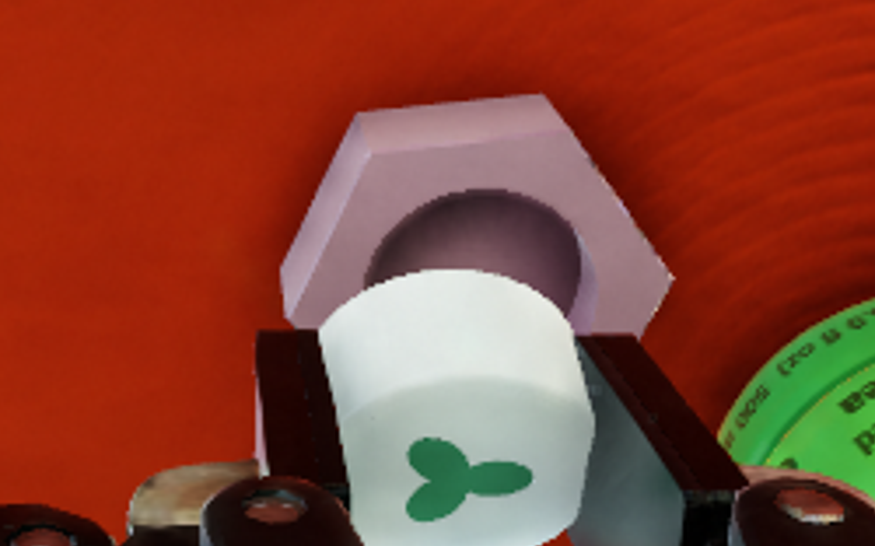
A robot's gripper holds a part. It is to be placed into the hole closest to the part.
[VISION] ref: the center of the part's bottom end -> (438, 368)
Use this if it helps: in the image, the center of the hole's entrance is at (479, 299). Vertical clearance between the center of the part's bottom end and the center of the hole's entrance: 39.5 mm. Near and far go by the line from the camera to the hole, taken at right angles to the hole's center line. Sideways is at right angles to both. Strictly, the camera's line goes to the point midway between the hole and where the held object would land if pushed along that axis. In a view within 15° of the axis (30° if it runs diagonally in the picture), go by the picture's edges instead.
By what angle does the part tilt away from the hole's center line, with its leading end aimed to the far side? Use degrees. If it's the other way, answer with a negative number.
-18
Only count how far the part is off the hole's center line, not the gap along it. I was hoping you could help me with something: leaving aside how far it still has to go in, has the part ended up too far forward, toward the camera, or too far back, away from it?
forward
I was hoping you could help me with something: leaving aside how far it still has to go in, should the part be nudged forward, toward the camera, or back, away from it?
back
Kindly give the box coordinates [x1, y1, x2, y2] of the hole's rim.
[361, 189, 597, 405]
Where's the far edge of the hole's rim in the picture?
(516, 398)
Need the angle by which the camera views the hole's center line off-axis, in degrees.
25
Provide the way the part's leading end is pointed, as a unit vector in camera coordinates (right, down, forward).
[0.01, -0.60, 0.80]
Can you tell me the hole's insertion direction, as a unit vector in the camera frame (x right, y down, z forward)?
[0.03, -0.31, 0.95]
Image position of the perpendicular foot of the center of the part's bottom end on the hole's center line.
(537, 436)
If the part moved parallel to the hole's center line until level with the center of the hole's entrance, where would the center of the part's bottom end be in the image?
(397, 242)
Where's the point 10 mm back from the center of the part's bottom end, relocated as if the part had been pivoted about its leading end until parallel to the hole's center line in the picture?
(451, 409)
